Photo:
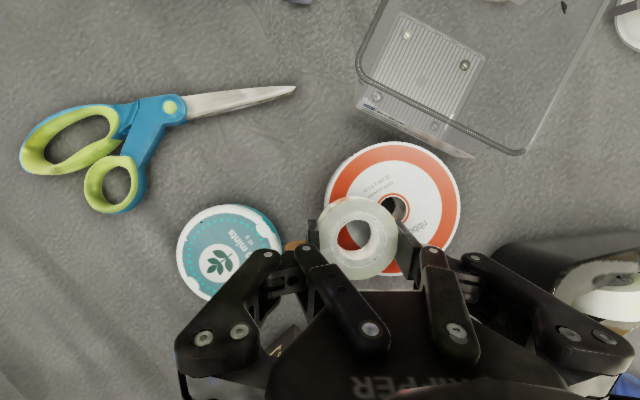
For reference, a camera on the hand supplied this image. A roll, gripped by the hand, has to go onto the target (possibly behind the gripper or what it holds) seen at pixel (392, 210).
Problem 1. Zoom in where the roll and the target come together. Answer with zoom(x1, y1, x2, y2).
zoom(160, 60, 480, 380)
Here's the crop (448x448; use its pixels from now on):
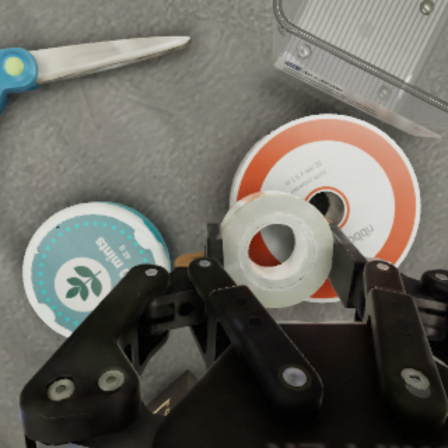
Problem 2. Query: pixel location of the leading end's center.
(272, 240)
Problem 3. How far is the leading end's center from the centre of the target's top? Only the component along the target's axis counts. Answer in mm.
4.9 mm
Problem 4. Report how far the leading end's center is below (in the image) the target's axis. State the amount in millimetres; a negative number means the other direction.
14.4
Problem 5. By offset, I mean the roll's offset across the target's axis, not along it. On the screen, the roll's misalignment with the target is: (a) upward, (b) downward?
(b) downward
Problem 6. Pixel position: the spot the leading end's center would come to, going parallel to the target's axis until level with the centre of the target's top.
(271, 238)
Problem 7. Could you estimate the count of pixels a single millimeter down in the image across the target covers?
1.9
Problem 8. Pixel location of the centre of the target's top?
(326, 211)
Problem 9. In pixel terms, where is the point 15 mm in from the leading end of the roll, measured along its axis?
(278, 248)
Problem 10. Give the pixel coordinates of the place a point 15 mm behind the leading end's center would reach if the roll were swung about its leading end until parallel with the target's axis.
(278, 247)
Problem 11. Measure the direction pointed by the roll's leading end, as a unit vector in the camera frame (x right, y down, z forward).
[-0.04, -0.11, 0.99]
